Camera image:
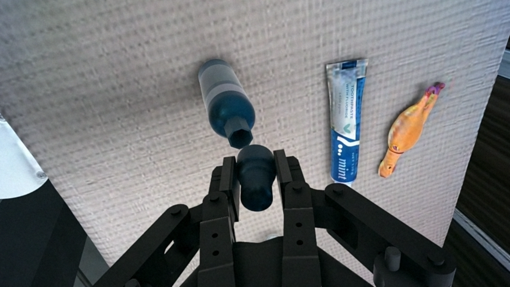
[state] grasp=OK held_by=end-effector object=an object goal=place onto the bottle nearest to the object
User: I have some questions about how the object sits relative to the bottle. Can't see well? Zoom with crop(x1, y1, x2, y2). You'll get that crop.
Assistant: crop(180, 120, 300, 240)
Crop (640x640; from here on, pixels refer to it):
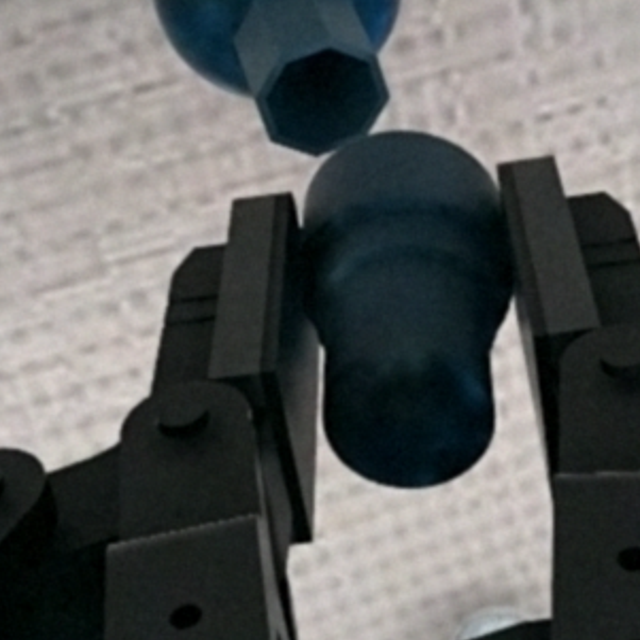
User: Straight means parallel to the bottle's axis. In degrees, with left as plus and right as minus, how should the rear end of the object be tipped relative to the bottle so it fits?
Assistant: -10°
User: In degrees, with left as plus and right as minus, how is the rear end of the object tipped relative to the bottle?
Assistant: +10°
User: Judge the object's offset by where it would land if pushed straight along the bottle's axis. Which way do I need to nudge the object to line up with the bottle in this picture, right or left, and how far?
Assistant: Left, 4.0 mm
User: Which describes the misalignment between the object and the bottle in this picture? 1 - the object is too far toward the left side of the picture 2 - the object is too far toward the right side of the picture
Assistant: 2
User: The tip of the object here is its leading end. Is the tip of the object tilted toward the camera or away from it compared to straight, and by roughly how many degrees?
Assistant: Away from the camera, 9°
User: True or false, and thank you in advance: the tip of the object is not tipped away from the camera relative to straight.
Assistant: False
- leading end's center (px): (403, 213)
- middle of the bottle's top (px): (323, 98)
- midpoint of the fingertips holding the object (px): (406, 275)
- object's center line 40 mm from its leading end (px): (419, 417)
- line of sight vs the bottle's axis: 33°
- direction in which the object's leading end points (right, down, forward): [-0.04, -0.46, 0.89]
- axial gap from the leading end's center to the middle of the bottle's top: 29.1 mm
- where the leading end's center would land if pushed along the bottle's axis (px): (351, 92)
